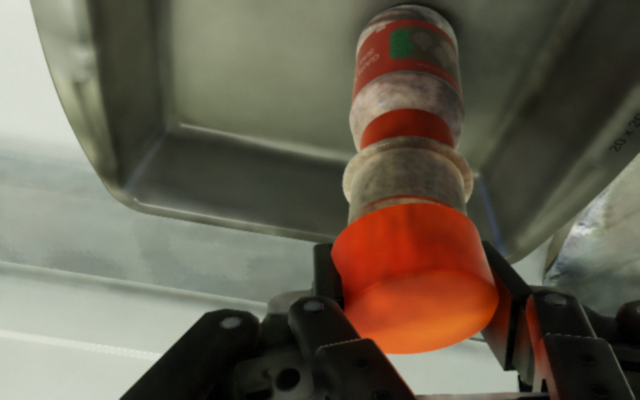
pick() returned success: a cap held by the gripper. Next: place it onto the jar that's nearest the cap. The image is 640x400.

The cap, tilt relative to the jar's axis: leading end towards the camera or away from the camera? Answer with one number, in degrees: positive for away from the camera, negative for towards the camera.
-2

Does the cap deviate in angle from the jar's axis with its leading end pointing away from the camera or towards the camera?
Towards

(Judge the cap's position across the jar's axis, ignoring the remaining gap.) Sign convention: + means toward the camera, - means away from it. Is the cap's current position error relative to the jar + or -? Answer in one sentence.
The error is +.

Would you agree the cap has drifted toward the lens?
Yes

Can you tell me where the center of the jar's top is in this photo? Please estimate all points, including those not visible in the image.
(407, 235)

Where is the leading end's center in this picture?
(404, 250)

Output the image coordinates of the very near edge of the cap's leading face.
(403, 202)

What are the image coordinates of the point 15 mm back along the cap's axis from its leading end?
(413, 294)

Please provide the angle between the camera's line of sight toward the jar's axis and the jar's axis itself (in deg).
51

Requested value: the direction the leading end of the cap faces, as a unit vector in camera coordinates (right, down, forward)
[-0.06, -0.74, 0.67]

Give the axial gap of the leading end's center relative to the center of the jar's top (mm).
13.0

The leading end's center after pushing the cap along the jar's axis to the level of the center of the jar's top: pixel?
(403, 217)

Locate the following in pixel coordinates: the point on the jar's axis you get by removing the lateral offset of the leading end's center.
(407, 268)

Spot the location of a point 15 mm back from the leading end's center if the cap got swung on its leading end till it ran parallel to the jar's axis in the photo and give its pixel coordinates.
(404, 294)
